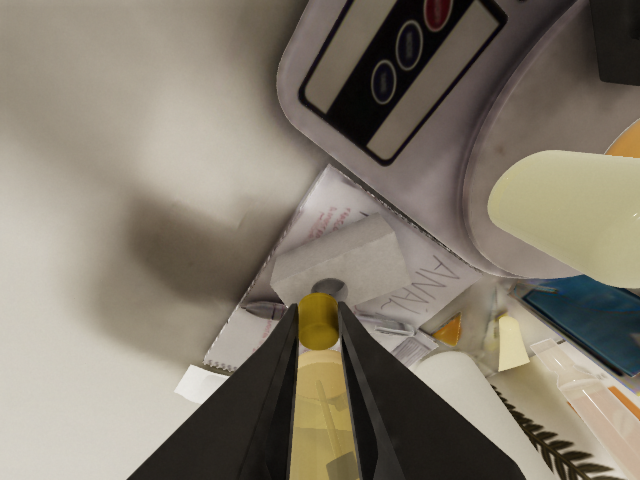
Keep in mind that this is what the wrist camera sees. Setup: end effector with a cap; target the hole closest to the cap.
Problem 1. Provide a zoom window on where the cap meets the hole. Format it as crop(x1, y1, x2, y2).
crop(260, 260, 370, 370)
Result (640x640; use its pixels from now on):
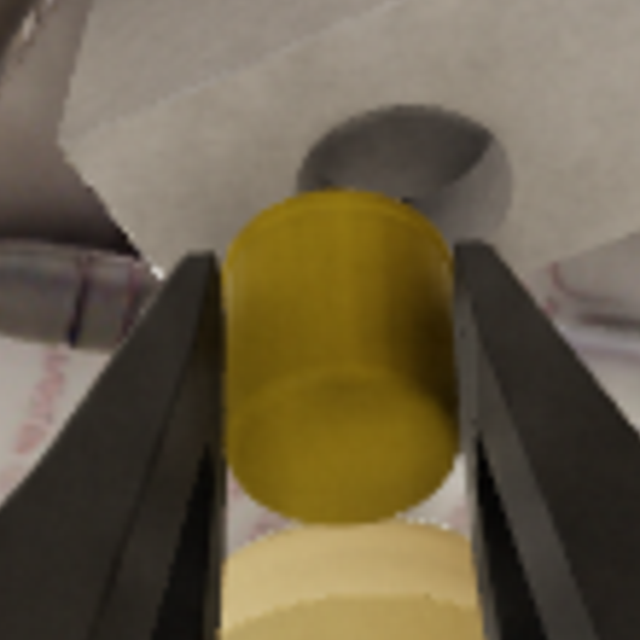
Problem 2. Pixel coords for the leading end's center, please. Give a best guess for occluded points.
(338, 277)
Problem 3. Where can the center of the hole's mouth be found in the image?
(404, 192)
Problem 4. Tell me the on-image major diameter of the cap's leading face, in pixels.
233 px
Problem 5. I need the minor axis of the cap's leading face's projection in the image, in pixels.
170 px
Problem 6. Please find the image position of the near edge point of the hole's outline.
(398, 104)
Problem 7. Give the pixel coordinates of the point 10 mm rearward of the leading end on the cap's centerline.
(340, 364)
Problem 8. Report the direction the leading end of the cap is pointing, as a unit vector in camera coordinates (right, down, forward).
[-0.03, -0.46, 0.89]
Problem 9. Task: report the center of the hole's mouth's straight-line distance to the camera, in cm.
13.0 cm
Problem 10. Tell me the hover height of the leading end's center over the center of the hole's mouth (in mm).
13.3 mm
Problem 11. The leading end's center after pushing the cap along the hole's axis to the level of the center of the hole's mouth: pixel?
(333, 179)
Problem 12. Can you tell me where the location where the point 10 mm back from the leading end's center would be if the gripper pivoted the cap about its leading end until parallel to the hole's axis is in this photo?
(342, 365)
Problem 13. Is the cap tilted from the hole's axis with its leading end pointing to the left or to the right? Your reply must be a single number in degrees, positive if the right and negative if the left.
1
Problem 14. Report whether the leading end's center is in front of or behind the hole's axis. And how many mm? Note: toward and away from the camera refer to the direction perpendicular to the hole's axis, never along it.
In front, 2.7 mm
